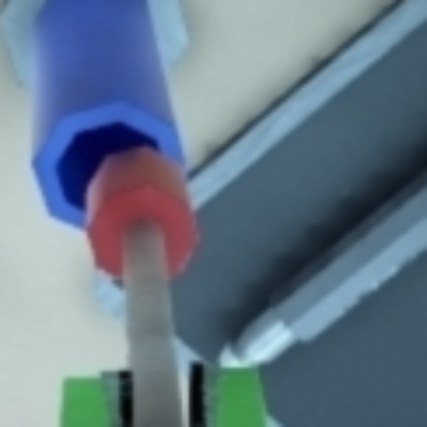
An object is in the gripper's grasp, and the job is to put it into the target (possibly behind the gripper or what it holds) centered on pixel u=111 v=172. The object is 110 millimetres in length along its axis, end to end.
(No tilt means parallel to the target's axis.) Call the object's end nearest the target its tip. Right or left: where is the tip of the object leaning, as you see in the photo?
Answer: right
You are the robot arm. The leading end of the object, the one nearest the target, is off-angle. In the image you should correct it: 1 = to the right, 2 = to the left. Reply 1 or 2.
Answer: 2
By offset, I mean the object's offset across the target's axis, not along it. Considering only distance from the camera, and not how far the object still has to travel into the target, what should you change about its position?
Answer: Move it farther from the camera
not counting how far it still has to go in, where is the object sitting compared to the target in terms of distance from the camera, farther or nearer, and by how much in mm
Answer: nearer, 7 mm
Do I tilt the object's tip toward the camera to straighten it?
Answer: Yes.
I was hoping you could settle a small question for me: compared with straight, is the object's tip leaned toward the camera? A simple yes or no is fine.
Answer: No
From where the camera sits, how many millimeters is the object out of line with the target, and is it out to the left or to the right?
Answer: 5 mm, to the right
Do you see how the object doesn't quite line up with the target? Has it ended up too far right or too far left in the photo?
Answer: It's ended up too far right.
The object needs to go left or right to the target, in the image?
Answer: Left
